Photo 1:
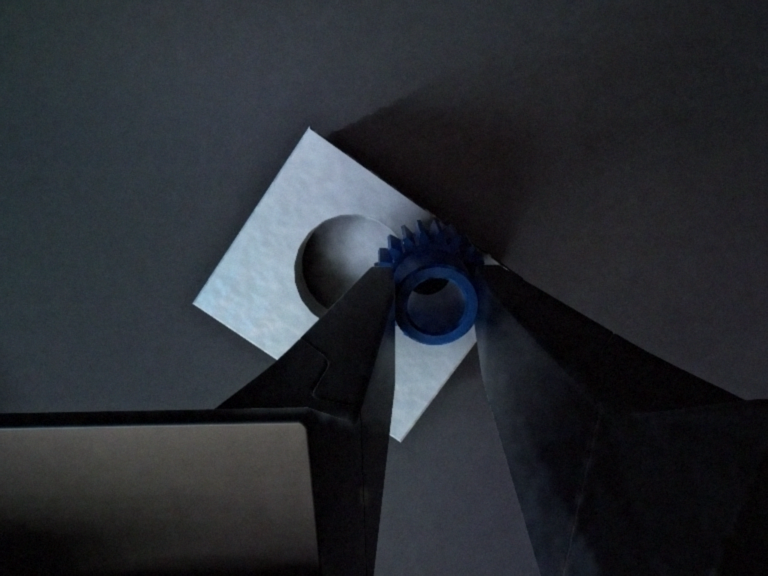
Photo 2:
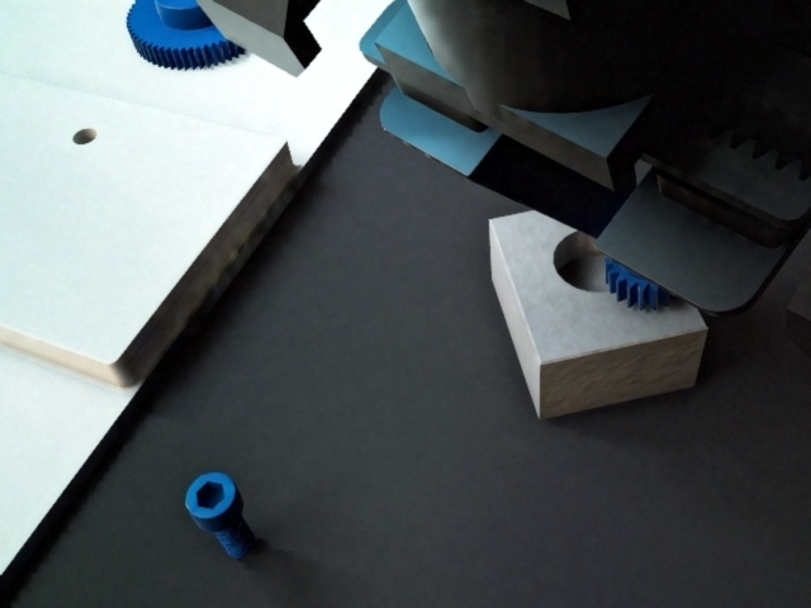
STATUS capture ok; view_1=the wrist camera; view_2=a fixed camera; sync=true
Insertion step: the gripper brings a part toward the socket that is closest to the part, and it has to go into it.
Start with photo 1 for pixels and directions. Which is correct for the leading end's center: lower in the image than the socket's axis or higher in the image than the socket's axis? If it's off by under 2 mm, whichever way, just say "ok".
ok

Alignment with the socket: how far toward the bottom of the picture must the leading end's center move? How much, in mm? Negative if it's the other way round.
1

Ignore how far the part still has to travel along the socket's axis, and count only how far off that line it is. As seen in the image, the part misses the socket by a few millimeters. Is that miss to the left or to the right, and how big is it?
To the right, 16 mm

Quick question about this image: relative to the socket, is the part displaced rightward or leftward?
It's displaced rightward.

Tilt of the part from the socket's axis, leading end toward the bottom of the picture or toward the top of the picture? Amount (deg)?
10° up

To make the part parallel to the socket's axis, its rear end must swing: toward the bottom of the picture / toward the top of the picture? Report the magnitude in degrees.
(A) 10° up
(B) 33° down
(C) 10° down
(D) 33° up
A

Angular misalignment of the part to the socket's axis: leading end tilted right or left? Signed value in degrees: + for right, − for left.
-1

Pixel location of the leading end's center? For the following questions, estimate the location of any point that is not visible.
[426, 271]

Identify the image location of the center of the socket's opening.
[351, 272]

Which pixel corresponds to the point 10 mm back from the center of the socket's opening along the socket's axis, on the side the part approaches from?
[348, 279]

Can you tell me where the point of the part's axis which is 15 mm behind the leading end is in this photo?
[433, 296]

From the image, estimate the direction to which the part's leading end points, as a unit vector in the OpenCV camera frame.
[-0.01, -0.33, 0.94]

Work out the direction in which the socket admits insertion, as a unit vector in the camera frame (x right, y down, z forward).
[0.00, -0.16, 0.99]

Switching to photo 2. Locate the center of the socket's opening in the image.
[597, 259]

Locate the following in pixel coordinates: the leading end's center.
[646, 275]

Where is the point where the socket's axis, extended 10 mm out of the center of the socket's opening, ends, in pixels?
[599, 235]

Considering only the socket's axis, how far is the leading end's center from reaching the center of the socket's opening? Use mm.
4 mm

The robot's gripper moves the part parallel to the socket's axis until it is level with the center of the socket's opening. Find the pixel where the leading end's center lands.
[645, 284]

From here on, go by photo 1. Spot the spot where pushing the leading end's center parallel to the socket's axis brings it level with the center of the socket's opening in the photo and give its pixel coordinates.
[425, 269]

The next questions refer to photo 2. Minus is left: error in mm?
14 mm

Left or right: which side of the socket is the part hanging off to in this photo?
right
